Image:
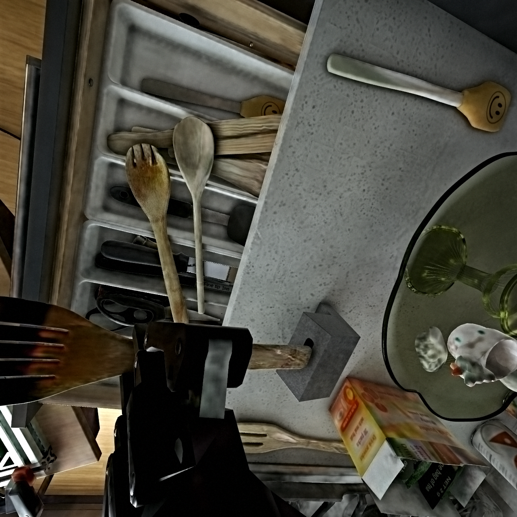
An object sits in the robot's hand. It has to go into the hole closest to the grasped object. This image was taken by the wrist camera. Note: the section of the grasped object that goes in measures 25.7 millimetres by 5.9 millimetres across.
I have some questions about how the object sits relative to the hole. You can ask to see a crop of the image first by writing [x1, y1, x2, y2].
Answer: [240, 300, 350, 410]
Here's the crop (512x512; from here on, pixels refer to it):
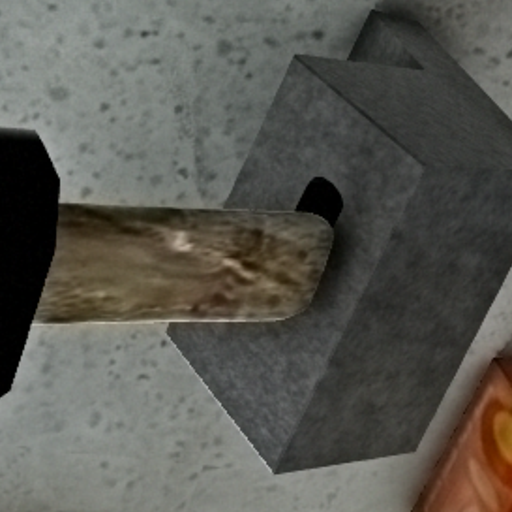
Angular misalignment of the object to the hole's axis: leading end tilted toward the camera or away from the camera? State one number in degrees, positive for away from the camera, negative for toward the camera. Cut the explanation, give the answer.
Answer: 0
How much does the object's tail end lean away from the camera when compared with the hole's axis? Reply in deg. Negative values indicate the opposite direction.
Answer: 0
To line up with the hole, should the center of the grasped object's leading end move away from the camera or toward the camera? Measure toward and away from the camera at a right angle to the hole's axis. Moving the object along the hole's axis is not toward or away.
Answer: Away
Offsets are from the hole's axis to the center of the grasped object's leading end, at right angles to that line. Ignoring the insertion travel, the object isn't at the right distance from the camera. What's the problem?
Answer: It's too close to the camera.
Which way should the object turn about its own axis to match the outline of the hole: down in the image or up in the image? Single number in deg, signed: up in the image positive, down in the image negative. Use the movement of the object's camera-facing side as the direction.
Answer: -7
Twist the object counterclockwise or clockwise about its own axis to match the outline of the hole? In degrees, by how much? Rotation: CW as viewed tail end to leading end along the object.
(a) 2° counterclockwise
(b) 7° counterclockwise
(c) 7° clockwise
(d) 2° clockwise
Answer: c
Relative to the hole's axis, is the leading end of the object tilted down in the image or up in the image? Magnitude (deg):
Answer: Down, 1°
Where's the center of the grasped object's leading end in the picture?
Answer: (319, 266)
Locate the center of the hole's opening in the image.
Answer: (303, 238)
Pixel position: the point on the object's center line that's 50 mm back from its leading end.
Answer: (156, 265)
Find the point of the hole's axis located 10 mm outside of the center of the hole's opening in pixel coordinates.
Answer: (274, 238)
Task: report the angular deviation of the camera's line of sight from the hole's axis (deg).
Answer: 42°
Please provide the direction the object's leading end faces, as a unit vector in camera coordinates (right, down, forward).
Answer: [0.78, 0.22, 0.58]
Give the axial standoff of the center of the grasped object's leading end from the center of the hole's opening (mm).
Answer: 2.2 mm
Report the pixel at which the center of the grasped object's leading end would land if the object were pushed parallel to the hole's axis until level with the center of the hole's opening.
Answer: (326, 265)
